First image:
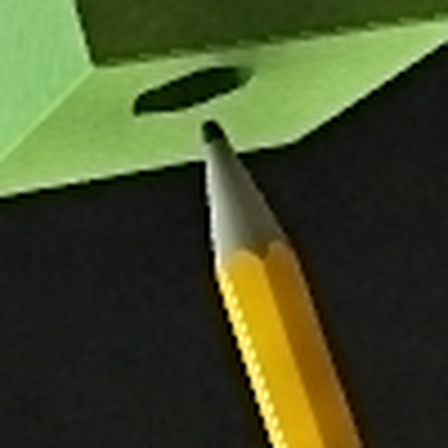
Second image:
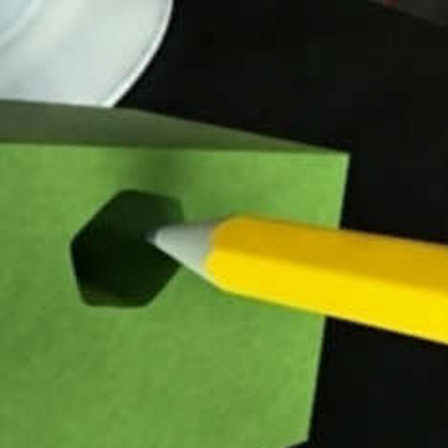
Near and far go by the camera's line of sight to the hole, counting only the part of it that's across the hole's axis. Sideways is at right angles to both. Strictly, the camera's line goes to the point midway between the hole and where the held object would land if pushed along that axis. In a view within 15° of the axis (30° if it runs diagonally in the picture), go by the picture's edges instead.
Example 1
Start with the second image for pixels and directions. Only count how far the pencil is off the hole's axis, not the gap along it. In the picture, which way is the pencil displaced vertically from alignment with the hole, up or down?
Up
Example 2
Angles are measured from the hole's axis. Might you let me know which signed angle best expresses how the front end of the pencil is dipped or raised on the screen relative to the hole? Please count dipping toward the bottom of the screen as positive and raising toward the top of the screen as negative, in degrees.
+4°
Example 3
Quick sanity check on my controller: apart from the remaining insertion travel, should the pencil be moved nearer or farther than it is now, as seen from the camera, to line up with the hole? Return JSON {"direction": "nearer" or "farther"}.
{"direction": "farther"}
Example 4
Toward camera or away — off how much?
1.7 mm toward the camera.
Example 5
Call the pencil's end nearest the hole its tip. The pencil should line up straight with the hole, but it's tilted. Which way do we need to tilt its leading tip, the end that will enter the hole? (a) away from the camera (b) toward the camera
b
